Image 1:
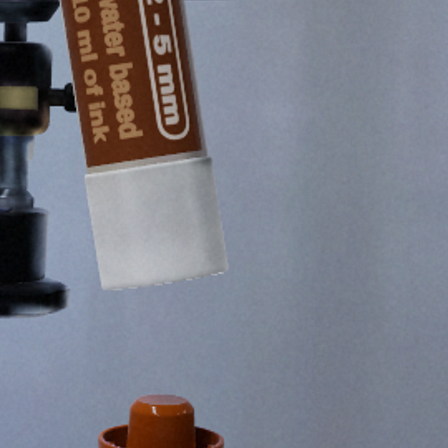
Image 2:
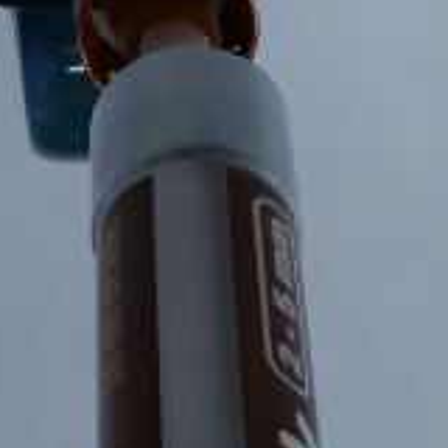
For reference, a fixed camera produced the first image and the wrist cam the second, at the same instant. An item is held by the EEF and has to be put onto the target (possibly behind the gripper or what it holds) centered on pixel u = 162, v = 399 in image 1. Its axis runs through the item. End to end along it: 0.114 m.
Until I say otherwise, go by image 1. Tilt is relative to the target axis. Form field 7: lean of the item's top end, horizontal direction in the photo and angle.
Left, 10.4°
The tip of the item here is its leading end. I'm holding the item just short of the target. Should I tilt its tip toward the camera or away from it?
Away from the camera.
